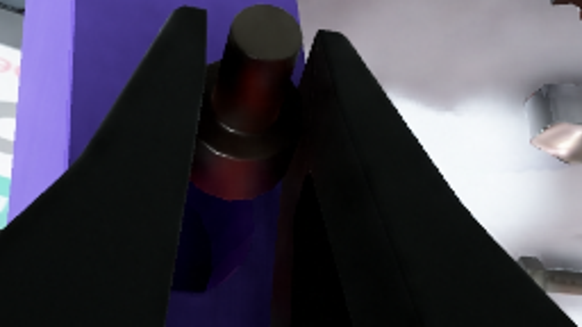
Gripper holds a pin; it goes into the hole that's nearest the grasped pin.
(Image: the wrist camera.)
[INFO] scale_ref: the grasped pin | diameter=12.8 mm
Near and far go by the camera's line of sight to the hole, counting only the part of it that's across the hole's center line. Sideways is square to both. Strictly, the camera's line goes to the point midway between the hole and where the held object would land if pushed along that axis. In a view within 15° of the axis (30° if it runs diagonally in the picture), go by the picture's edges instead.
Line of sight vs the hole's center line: 32°
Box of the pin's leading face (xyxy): [173, 97, 291, 202]
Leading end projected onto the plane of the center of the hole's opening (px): [186, 196]
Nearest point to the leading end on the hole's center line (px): [231, 162]
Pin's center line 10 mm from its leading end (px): [249, 91]
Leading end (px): [232, 147]
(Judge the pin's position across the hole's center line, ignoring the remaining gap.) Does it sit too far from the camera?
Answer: Yes.
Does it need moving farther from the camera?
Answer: No.
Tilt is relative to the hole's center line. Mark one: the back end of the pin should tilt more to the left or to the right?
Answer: right
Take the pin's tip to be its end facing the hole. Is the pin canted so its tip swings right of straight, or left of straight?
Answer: Right
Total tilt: 16°
